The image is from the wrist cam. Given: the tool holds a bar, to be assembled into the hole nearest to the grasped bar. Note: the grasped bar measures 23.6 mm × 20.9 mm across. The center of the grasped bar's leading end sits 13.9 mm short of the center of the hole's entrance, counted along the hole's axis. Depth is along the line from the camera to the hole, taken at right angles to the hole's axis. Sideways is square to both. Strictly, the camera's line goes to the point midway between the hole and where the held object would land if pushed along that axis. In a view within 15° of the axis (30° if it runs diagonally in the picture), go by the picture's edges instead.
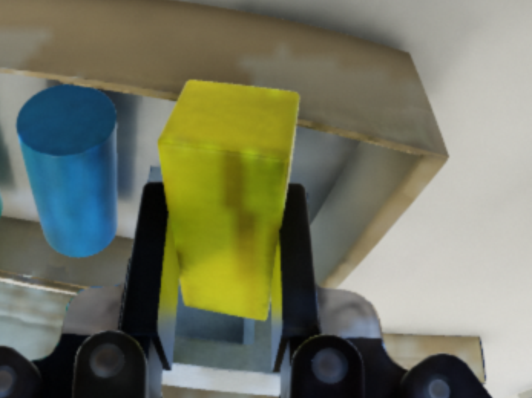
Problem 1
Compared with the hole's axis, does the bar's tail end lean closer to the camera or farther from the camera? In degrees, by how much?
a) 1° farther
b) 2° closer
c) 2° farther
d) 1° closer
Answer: c
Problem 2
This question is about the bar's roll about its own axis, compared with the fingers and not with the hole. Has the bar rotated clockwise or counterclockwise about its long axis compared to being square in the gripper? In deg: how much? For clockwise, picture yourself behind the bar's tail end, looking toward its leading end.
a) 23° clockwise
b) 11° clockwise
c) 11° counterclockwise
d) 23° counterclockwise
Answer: b
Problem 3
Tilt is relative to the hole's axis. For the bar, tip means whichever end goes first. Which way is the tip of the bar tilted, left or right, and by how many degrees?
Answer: Right, 13 degrees
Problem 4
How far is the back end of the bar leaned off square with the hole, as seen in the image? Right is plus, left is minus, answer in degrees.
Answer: -13°
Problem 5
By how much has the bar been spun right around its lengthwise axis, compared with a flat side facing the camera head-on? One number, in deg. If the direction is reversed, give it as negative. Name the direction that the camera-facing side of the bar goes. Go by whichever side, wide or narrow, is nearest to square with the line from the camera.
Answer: -11
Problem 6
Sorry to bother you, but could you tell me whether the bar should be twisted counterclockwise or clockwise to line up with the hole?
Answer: Counterclockwise
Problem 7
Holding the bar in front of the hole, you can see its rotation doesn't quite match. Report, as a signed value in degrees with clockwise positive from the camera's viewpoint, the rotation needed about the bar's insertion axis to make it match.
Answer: -9 degrees
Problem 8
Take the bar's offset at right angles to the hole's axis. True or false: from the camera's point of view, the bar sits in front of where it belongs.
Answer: False
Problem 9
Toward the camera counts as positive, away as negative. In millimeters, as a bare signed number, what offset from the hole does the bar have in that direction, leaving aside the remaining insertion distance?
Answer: -1.8
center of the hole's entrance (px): (211, 301)
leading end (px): (232, 283)
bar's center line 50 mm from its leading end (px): (232, 153)
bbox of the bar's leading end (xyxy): [182, 247, 277, 322]
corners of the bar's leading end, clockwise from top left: (200, 247), (277, 260), (266, 322), (182, 307)
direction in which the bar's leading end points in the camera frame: [0.02, 0.64, 0.76]
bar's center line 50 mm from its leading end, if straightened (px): (284, 177)
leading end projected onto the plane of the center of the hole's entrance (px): (222, 301)
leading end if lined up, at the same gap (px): (219, 283)
